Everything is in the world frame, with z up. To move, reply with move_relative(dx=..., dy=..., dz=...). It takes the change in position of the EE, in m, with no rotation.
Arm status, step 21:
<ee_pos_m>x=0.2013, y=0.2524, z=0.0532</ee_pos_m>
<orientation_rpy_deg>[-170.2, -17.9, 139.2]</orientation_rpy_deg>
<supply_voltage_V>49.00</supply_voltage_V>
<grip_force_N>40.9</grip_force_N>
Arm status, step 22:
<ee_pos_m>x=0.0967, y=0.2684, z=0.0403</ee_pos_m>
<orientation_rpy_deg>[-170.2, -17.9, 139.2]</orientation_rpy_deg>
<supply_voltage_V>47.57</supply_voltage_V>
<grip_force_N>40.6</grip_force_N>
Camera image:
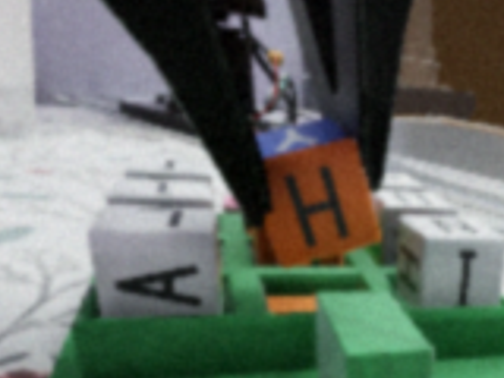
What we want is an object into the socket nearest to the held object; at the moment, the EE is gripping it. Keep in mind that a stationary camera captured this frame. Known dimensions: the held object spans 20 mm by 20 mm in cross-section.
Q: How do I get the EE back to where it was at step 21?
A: move_relative(dx=0.1046, dy=-0.0160, dz=0.0129)
